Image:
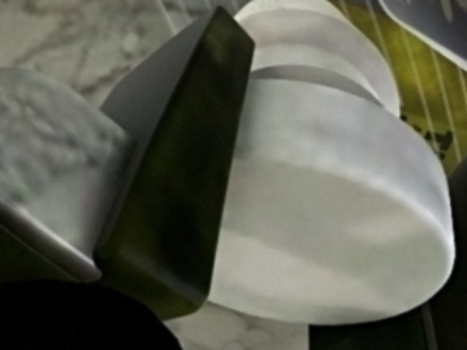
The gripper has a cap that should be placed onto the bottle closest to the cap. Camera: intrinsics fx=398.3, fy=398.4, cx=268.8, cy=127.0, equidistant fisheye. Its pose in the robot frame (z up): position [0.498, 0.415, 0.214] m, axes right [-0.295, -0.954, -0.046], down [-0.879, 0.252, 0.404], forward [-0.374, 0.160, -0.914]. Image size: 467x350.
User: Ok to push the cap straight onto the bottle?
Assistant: No. Swing the cap's rear end 10° right and 20° towards the camera, pivoting on its leading end. Move the cap 2 mm away from the camera. Then push it straight on.
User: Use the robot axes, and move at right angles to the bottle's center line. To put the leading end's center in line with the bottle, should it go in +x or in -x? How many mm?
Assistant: -x, 2 mm
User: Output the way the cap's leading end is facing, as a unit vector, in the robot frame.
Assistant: [0.28, -0.25, -0.93]
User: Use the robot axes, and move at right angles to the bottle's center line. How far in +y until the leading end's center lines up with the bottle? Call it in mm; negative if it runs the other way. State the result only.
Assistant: 0
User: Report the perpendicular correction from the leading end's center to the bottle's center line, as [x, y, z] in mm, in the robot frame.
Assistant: [-1.9, 0.3, 0.0]
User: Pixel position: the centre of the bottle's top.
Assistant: [291, 176]
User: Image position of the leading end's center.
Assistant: [290, 202]
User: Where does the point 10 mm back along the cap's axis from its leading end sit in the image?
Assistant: [278, 260]
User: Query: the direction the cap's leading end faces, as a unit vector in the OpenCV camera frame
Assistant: [0.20, -0.69, 0.70]
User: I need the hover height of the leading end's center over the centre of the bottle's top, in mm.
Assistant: 11 mm
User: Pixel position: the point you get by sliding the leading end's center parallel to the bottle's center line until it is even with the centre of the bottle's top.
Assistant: [290, 167]
